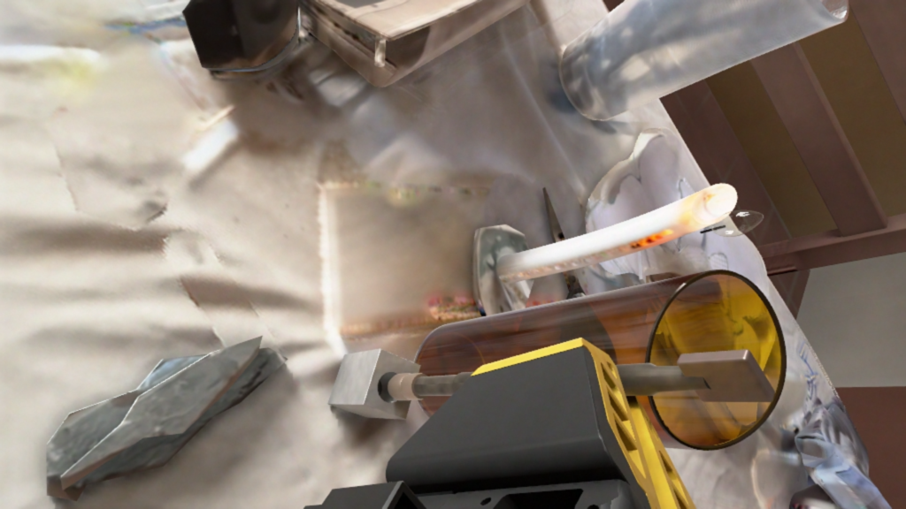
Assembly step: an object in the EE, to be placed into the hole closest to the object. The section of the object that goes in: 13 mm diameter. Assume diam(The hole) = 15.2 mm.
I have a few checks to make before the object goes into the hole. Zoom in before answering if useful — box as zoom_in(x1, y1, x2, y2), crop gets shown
zoom_in(360, 340, 460, 440)
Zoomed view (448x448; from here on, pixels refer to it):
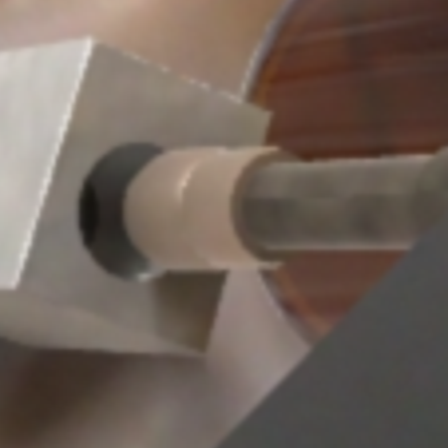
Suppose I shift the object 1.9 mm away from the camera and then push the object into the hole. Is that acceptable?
Not yet. That move goes the wrong way. Move the object 1.9 mm toward the camera. Then push it straight in.
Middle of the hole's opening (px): (138, 211)
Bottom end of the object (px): (156, 210)
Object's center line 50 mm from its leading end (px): (411, 202)
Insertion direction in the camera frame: [-0.58, 0.22, 0.78]
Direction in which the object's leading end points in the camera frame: [-0.58, 0.22, 0.78]
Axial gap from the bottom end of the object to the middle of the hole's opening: 0.9 mm
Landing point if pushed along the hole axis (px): (152, 210)
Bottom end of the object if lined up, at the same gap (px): (141, 210)
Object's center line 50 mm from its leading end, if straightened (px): (411, 200)
